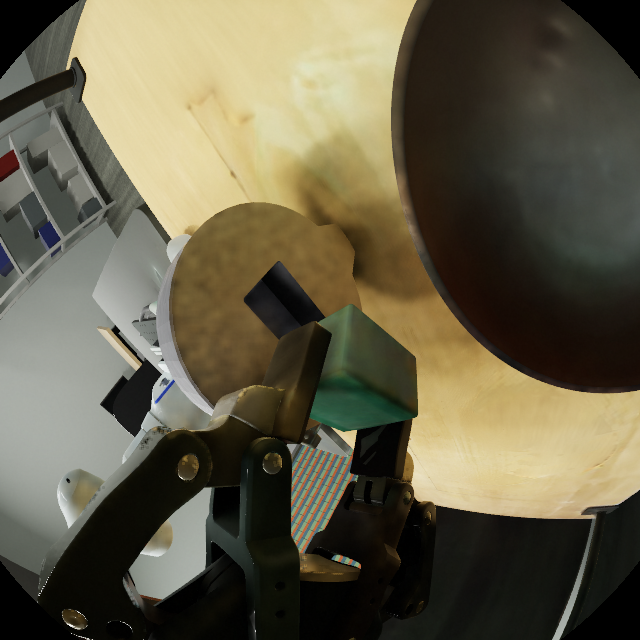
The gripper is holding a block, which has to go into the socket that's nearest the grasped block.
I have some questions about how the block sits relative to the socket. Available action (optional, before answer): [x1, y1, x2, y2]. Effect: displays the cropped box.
[90, 160, 470, 540]
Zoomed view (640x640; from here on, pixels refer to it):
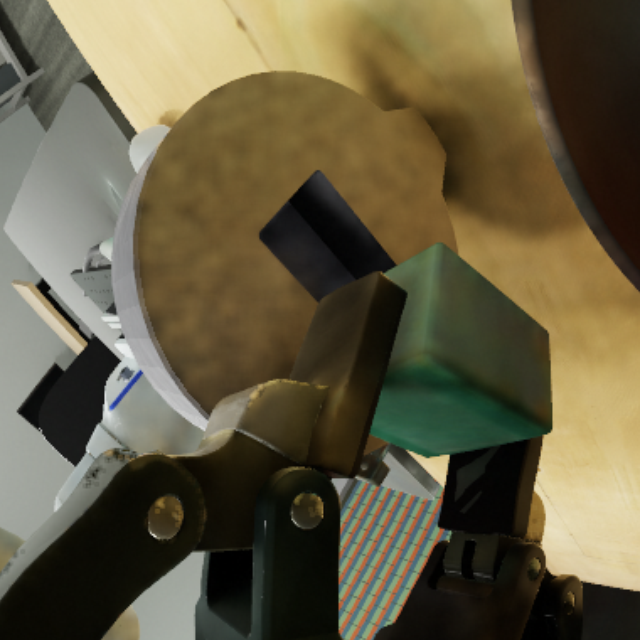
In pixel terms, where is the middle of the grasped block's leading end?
(376, 386)
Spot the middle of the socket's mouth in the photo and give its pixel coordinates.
(338, 257)
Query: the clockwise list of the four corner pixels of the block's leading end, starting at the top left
(323, 304), (435, 372), (426, 460), (297, 403)
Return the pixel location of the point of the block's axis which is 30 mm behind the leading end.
(474, 352)
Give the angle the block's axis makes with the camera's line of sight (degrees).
44°
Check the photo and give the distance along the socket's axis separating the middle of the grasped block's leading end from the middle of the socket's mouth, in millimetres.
17.8 mm
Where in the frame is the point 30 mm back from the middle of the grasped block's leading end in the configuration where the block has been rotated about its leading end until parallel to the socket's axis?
(478, 390)
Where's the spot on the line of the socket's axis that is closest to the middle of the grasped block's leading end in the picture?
(381, 245)
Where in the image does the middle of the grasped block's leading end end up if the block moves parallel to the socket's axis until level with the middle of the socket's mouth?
(332, 383)
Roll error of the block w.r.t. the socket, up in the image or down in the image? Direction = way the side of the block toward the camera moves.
Down
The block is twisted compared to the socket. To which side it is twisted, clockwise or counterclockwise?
Counterclockwise
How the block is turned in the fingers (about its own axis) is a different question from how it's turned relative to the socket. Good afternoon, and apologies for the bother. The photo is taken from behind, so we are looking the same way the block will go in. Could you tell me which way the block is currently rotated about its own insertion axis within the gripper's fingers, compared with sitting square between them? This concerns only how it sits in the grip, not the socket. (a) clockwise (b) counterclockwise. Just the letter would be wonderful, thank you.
b
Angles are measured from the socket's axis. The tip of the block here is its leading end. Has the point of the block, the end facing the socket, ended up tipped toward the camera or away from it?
Toward the camera
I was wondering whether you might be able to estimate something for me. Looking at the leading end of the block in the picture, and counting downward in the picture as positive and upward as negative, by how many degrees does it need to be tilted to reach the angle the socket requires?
-15°
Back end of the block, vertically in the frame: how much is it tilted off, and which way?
15°, up
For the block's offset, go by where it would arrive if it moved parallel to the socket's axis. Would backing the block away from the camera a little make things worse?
No
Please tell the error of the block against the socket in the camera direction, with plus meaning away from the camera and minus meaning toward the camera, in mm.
-7.1 mm
